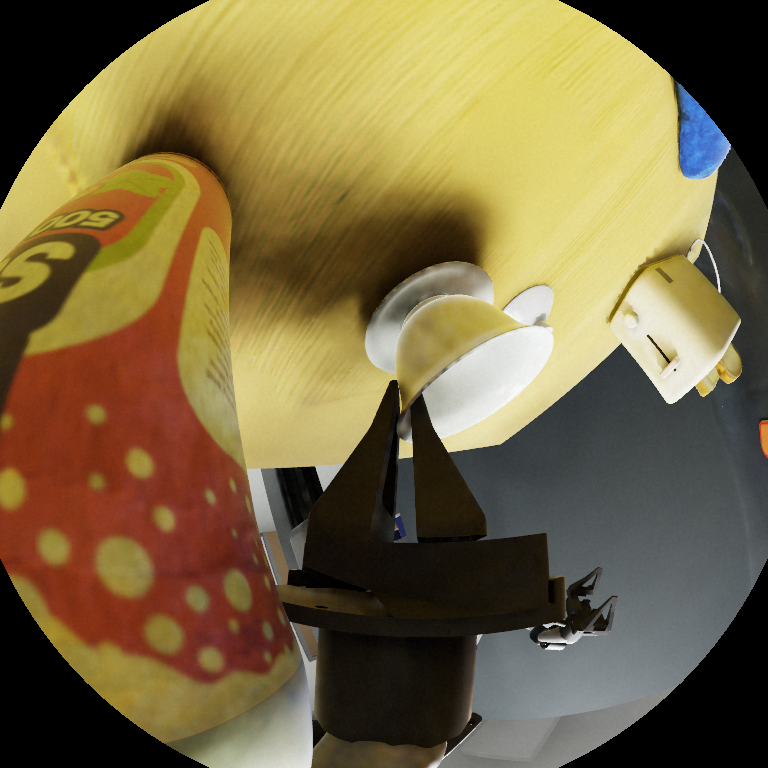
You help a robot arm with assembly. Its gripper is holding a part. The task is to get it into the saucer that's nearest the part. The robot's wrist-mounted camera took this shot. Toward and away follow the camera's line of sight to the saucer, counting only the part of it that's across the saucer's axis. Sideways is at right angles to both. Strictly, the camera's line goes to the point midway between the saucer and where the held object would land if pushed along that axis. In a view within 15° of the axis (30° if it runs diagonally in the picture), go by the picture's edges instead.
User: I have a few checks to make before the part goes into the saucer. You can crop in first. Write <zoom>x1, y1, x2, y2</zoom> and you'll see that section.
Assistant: <zoom>260, 150, 540, 430</zoom>
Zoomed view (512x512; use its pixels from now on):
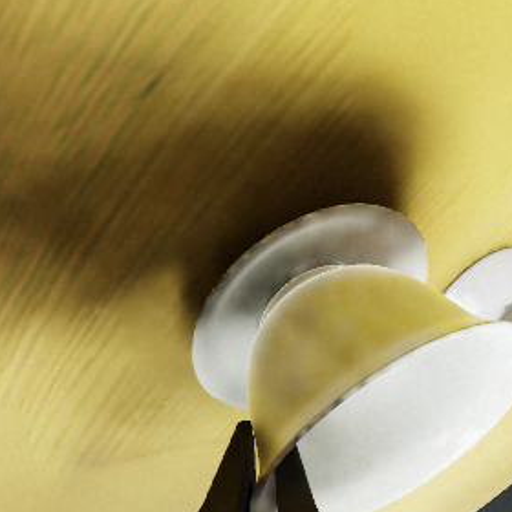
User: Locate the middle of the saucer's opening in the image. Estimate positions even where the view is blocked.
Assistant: [320, 320]
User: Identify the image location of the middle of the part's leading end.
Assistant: [312, 311]
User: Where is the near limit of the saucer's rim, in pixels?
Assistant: [267, 248]
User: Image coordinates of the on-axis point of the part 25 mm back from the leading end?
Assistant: [354, 370]
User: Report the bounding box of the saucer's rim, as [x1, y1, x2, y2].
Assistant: [203, 215, 422, 403]
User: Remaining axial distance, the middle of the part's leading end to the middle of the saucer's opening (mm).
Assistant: 8 mm
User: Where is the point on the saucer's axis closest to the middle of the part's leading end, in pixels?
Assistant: [331, 336]
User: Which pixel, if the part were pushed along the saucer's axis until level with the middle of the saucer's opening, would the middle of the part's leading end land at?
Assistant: [300, 294]
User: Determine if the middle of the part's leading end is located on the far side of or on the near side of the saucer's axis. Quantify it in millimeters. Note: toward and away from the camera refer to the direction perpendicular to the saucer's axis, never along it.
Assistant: near side, 17 mm
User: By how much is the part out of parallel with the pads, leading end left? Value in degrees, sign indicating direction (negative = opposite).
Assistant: 25
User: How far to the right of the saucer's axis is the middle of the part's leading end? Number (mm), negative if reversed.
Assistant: 0
